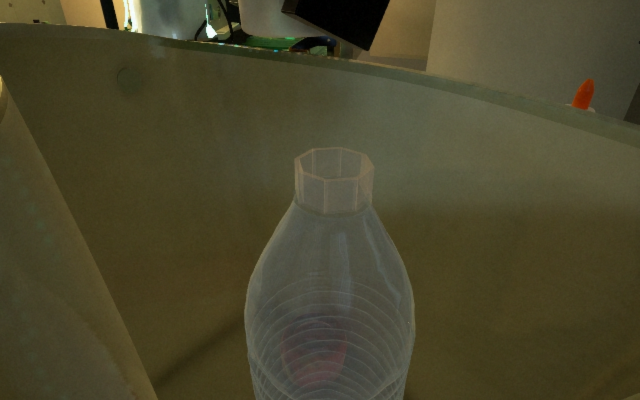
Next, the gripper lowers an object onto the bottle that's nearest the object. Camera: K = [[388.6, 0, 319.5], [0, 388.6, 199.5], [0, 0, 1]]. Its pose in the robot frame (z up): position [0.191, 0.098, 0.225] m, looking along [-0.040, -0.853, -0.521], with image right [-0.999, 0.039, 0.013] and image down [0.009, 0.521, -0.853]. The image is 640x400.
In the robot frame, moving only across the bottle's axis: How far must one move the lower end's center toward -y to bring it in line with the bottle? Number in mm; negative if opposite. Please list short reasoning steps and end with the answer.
Move to the right ≈ 9.9 mm, along [-1.00, 0.03, 0.00]
Move away from the viewer ≈ -6.8 mm, along [-0.03, -1.00, 0.00]
y: 9.9 × 0.03 + -6.8 × -1.0 = 7.1 mm
Answer: -7.1
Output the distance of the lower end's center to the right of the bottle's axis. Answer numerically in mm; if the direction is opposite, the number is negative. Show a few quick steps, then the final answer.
Lower end at x=297, y=29, bottle at x=333, y=162
Gap along the axis ≈ 34.0 mm
Pushed straight on, it lands at x=299, y=152
Its miss has a component of 33.8 px to the left
Scale that way ≈ 3.42 px/mm
Offset = 33.8 / 3.42 = 9.9 mm
Answer: -9.9
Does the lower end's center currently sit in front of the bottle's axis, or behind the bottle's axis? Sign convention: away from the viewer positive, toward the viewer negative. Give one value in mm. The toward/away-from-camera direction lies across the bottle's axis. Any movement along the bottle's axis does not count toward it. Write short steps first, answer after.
Lower end at x=297, y=29, bottle at x=333, y=162
Gap along the axis ≈ 34.0 mm
Pushed straight on, it lands at x=299, y=152
Its miss has a component of 9.9 px away from the viewer
Scale that way ≈ 1.46 px/mm
Offset = 9.9 / 1.46 = 6.8 mm
Answer: 6.8
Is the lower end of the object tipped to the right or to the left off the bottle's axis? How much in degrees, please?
Right, 2 degrees
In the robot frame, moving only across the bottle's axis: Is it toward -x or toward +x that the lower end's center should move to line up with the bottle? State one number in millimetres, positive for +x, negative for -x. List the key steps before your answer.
Move to the right ≈ 9.9 mm, along [-1.00, 0.03, 0.00]
Move away from the viewer ≈ -6.8 mm, along [-0.03, -1.00, 0.00]
x: 9.9 × -1.0 + -6.8 × -0.03 = -9.7 mm
Answer: -9.7
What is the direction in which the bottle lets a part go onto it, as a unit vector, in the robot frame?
[0.00, 0.00, -1.00]
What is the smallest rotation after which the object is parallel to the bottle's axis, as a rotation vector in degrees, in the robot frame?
[-1, -2, 0]
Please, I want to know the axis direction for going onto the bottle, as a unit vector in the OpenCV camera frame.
[-0.01, 0.85, 0.52]
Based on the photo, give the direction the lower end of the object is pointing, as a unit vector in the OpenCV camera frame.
[0.03, 0.86, 0.51]
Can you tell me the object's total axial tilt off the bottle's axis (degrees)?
2 degrees
